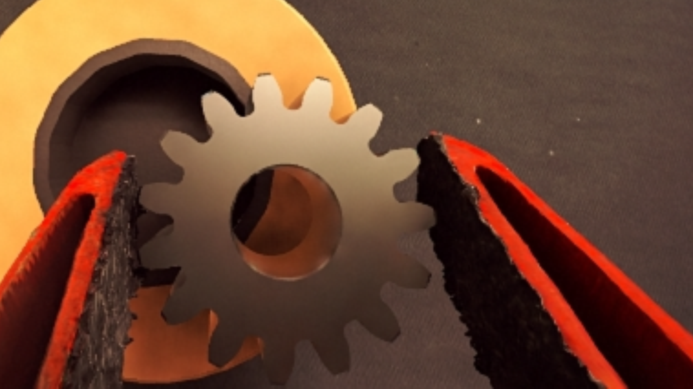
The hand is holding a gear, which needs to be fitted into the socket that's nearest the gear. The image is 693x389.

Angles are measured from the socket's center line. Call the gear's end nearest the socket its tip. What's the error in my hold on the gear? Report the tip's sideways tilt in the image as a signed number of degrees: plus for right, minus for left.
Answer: -5°
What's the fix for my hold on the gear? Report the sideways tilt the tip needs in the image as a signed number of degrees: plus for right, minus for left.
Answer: 5°
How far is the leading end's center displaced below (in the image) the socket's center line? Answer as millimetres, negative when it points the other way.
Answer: 9.7
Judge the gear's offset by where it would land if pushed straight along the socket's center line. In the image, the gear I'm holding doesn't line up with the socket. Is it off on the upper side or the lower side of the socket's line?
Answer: lower
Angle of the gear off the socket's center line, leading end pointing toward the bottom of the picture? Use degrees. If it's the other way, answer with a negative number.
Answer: 1
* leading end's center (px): (270, 211)
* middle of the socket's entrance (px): (151, 158)
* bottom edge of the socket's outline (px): (149, 270)
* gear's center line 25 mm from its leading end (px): (286, 221)
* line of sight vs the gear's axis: 6°
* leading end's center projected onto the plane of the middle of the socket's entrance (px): (270, 208)
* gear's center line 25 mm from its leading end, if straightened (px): (270, 225)
